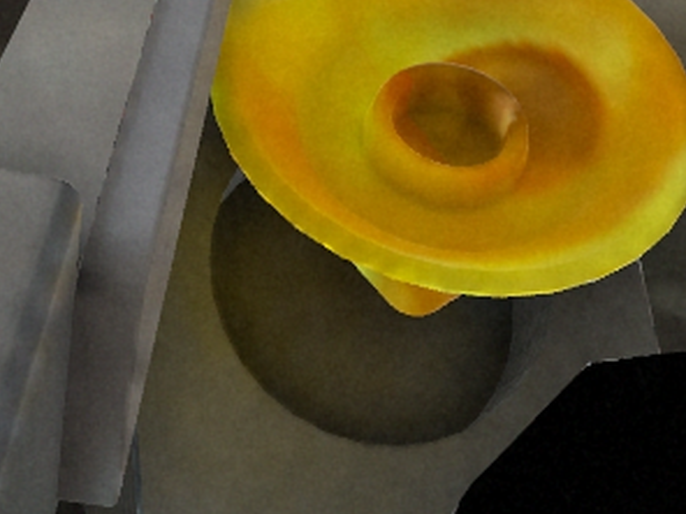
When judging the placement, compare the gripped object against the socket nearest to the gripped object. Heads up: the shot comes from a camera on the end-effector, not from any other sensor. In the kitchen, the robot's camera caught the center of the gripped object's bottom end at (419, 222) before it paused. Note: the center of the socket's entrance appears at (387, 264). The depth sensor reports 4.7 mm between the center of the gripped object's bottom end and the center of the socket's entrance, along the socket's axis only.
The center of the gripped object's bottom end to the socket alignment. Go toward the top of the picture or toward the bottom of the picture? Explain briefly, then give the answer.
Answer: Leading end at (419, 222), socket at (387, 264)
Gap along the axis ≈ 4.7 mm
Pushed straight in, it lands at (403, 241)
Its miss has a component of 25.3 px toward the top of the picture
Scale that way ≈ 11.45 px/mm
Offset = 25.3 / 11.45 = 2.2 mm
=> Down
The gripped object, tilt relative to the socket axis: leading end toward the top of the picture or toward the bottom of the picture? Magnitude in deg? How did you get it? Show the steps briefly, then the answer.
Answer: Leading end at (419, 222)
10 mm back along its center line: (444, 142)
If it were straight, that would be at (457, 179)
The difference has a component of 37.7 px toward the top of the picture
At about 12.13 px/mm, that's 37.7 / 12.13 = 3.1 mm
Its upper end leans asin(3.1 / 10) = 18° that way, so its leading end points toward the bottom of the picture
=> 18° down
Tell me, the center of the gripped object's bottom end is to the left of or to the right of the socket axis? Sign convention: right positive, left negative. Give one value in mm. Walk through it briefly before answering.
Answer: Leading end at (419, 222), socket at (387, 264)
Gap along the axis ≈ 4.7 mm
Pushed straight in, it lands at (403, 241)
Its miss has a component of 15.0 px right
Scale that way ≈ 11.59 px/mm
Offset = 15.0 / 11.59 = 1.3 mm
=> +1.3
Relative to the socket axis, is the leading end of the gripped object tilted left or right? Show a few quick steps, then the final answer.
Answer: Leading end at (419, 222)
10 mm back along its center line: (444, 142)
If it were straight, that would be at (457, 179)
The difference has a component of 11.5 px left
At about 12.56 px/mm, that's 11.5 / 12.56 = 0.9 mm
Its upper end leans asin(0.9 / 10) = 5° that way, so its leading end points right
=> Right
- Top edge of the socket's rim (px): (392, 102)
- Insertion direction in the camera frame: [-0.32, 0.45, 0.83]
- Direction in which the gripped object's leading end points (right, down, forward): [-0.22, 0.71, 0.67]
